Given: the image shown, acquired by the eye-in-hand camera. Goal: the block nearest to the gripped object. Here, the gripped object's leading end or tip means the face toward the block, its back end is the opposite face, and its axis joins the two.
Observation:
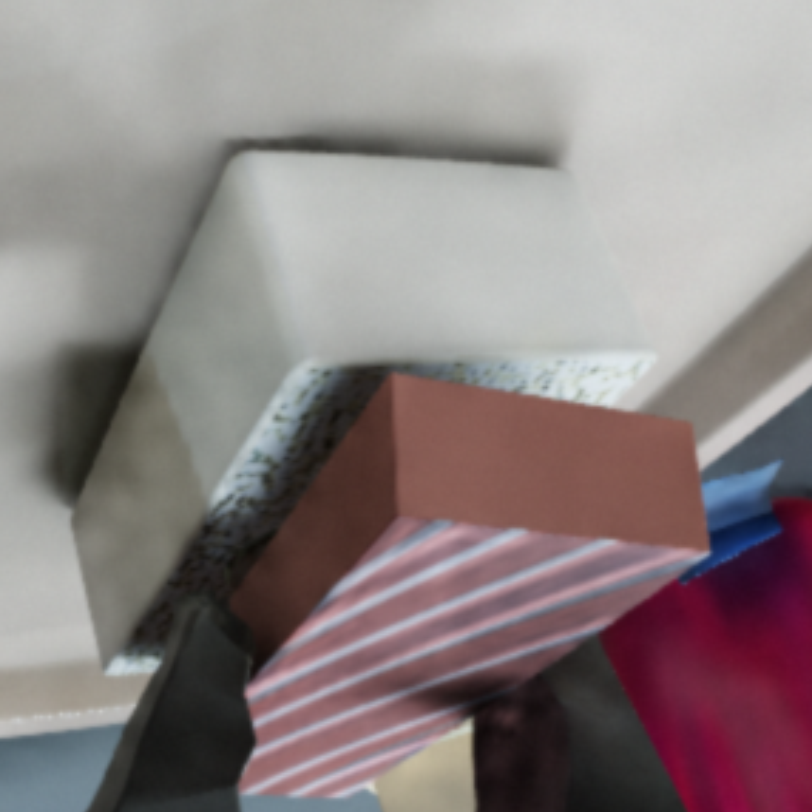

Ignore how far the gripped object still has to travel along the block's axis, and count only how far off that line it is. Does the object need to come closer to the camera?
No.
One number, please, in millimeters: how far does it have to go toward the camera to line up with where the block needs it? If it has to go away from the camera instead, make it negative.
-8 mm
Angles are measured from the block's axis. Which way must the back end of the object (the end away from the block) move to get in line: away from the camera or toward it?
Away from the camera
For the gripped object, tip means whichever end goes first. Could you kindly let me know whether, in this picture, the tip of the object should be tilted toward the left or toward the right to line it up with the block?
The tip should be tilted toward the left.
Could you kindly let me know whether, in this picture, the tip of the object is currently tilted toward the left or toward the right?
The tip is tilted toward the right.
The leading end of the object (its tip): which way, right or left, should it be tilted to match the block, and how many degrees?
Left, 13°
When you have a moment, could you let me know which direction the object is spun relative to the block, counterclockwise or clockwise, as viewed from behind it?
Counterclockwise
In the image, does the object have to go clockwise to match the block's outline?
Yes.
